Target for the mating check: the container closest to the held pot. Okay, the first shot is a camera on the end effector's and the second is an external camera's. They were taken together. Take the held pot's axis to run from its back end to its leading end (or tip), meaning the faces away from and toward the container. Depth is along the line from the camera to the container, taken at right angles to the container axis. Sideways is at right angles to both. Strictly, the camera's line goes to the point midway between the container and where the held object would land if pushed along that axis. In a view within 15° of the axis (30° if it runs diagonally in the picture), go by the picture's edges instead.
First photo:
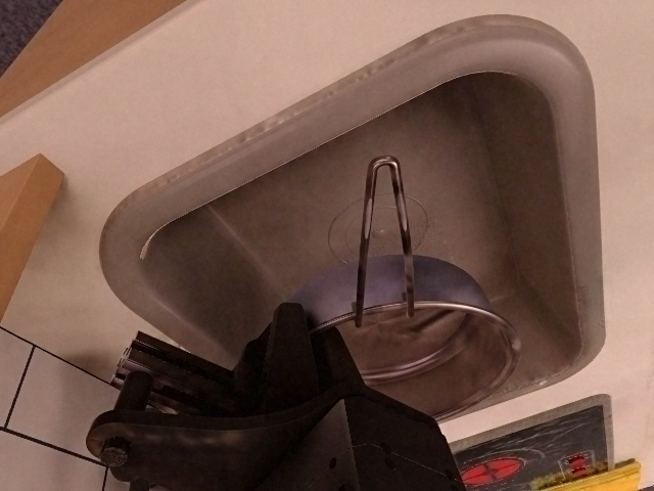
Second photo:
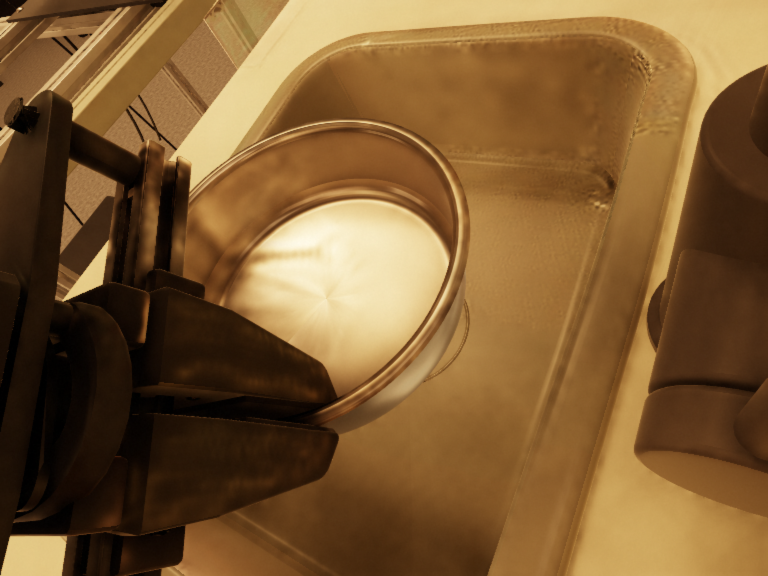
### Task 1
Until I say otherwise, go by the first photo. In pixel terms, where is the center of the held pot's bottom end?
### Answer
(377, 320)
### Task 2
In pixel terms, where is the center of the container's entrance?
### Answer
(407, 328)
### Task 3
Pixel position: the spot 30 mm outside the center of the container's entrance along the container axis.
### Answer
(426, 386)
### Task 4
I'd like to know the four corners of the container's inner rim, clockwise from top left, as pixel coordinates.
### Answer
(89, 260), (552, 24), (589, 367), (348, 449)
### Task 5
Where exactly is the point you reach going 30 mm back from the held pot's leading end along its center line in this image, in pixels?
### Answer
(392, 385)
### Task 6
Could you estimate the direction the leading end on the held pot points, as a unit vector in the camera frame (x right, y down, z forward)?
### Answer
[-0.11, -0.71, 0.70]
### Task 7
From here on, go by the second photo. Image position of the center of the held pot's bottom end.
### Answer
(328, 299)
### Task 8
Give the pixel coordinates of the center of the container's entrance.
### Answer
(353, 245)
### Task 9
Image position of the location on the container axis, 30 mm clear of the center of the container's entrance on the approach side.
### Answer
(314, 188)
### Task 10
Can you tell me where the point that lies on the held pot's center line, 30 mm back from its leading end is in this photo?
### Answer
(282, 246)
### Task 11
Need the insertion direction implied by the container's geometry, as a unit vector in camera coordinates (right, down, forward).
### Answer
[0.34, 0.50, 0.79]
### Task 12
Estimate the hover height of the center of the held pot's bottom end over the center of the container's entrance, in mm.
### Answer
7.3 mm
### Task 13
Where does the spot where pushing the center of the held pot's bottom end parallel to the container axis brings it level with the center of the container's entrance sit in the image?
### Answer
(337, 310)
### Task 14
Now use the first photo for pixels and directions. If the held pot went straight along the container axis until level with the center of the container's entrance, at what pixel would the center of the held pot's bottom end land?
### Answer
(373, 307)
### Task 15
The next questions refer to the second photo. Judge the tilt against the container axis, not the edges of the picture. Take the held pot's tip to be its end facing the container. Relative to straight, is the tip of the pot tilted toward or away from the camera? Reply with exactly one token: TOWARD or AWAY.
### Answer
AWAY
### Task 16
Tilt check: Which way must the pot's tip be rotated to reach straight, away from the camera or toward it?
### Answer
The tip must be rotated 2° toward the camera.
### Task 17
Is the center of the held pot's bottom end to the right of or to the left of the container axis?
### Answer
left
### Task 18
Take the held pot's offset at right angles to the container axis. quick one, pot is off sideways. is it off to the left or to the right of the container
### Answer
to the left
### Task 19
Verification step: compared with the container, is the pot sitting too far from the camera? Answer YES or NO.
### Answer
NO
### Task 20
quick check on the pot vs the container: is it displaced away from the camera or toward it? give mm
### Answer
toward the camera, 19.1 mm
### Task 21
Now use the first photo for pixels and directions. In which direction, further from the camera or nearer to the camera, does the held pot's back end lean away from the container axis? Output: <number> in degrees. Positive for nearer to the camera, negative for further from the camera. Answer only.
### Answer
0
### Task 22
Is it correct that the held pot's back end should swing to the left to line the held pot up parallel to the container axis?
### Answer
no
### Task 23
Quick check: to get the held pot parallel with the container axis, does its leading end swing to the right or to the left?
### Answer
left
